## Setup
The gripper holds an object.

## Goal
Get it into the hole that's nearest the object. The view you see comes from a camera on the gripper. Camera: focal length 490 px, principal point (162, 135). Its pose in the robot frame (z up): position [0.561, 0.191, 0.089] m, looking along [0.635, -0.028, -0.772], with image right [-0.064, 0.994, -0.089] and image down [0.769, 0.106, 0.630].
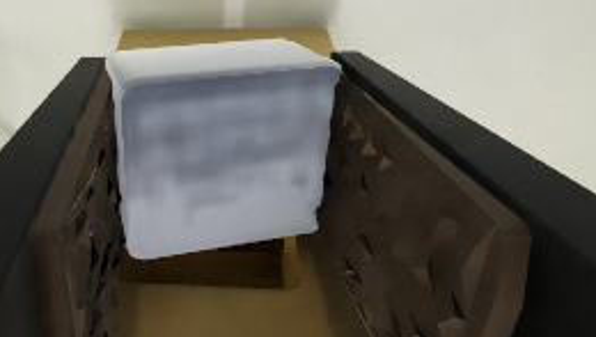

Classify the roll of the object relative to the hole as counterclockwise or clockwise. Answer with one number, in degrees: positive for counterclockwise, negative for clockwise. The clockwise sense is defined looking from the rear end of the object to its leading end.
19
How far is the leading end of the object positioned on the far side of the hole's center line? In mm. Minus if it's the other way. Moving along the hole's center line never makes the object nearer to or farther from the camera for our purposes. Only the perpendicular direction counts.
-0.1
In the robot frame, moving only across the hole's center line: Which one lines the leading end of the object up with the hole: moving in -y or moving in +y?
-y
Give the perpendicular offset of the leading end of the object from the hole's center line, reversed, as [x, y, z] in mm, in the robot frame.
[0.4, -3.3, 0.0]
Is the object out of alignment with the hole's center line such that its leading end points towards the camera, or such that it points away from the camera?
Towards
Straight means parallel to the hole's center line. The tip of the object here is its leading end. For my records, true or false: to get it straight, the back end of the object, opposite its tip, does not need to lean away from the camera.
True
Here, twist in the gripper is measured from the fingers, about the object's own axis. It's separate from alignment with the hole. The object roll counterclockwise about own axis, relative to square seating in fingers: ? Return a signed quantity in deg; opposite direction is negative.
14
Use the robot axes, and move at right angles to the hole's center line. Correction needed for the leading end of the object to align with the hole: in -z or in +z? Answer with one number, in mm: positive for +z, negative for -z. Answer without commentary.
0.0
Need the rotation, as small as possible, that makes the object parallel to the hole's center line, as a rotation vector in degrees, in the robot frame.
[-2, 15, 0]
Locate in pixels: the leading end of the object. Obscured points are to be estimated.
(214, 218)
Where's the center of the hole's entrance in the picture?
(194, 236)
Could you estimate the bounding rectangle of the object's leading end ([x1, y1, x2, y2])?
[114, 182, 326, 266]
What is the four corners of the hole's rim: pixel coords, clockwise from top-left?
(107, 192), (289, 197), (303, 290), (85, 280)
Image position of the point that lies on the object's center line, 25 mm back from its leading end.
(217, 72)
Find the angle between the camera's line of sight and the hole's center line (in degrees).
39°
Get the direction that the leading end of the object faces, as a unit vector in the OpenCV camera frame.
[0.03, 0.92, 0.40]
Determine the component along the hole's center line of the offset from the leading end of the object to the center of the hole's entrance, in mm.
4.6 mm
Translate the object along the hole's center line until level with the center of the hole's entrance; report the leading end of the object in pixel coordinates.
(214, 236)
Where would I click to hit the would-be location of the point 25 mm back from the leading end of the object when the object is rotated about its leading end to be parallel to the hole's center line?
(217, 93)
